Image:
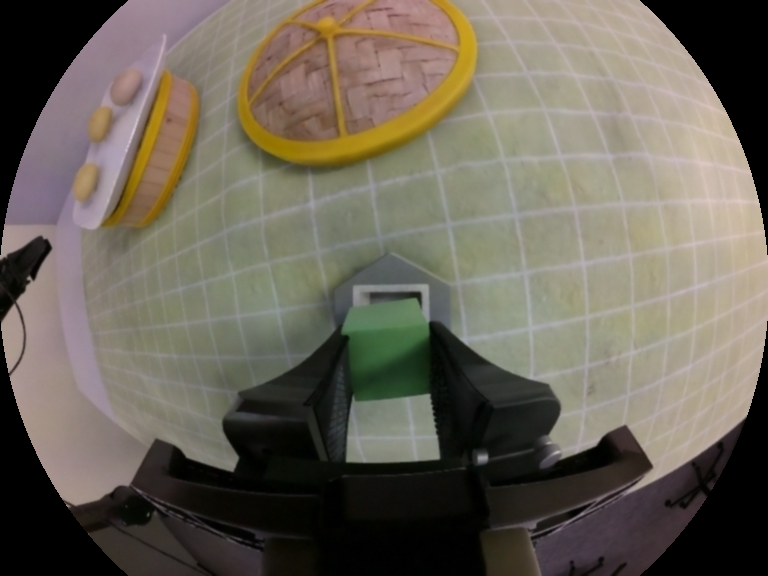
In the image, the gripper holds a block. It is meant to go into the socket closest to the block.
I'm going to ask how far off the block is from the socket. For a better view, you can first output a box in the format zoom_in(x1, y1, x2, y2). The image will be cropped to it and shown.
zoom_in(310, 250, 450, 390)
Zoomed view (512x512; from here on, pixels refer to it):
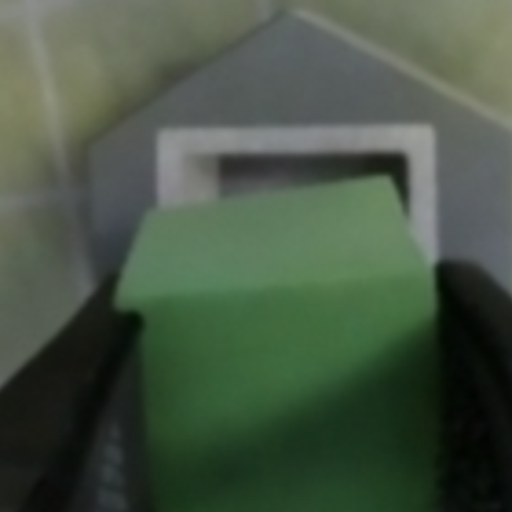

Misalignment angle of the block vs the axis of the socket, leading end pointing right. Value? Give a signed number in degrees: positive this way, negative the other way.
-14

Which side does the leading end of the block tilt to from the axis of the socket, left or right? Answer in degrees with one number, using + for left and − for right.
14

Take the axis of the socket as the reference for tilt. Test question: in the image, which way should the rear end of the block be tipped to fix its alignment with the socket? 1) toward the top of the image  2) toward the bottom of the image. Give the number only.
1

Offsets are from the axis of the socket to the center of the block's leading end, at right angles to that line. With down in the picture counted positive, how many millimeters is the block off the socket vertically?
2 mm

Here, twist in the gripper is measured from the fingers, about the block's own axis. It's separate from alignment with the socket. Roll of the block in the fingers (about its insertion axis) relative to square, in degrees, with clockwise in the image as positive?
-7°

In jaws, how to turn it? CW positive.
+7°

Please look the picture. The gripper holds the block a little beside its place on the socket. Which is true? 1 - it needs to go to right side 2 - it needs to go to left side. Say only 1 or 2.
2

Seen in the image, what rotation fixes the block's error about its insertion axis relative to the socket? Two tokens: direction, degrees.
clockwise 5

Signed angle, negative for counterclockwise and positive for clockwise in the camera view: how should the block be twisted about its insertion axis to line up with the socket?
5°

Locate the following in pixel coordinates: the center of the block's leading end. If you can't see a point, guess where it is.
(282, 302)

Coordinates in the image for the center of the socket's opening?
(294, 265)

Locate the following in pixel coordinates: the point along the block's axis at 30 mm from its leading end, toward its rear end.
(289, 402)

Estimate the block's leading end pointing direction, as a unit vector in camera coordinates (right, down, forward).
[-0.02, -0.23, 0.97]

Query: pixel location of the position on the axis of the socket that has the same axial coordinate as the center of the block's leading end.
(272, 290)

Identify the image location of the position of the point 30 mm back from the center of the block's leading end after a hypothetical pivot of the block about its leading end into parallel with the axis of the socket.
(226, 369)

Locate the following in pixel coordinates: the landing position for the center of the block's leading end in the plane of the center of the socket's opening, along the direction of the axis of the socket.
(304, 276)

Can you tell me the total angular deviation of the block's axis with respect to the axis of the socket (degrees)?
16 deg
